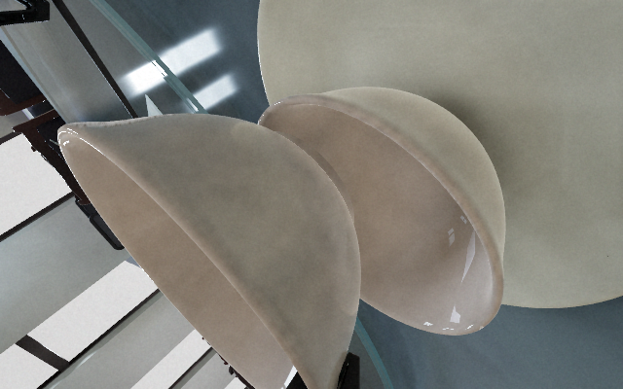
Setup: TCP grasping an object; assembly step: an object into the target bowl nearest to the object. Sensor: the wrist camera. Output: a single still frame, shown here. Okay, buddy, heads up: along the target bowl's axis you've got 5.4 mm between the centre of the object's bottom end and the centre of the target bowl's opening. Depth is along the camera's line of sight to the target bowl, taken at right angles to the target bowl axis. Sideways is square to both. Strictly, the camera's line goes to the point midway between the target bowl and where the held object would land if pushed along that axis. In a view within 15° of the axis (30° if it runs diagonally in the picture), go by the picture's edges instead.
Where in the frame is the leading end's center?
(300, 189)

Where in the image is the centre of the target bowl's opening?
(352, 228)

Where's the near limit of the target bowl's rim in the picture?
(432, 175)

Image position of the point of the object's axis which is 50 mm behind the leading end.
(195, 279)

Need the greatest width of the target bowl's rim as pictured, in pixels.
292 px

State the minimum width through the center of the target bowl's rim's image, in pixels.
139 px

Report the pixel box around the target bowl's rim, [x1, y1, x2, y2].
[258, 104, 491, 330]

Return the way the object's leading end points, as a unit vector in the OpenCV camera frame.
[0.64, -0.57, 0.51]

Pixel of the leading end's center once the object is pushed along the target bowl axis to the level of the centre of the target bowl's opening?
(310, 181)

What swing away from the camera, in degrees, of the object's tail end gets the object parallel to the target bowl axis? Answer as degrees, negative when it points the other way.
5

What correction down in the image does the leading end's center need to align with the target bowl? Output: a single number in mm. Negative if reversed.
25
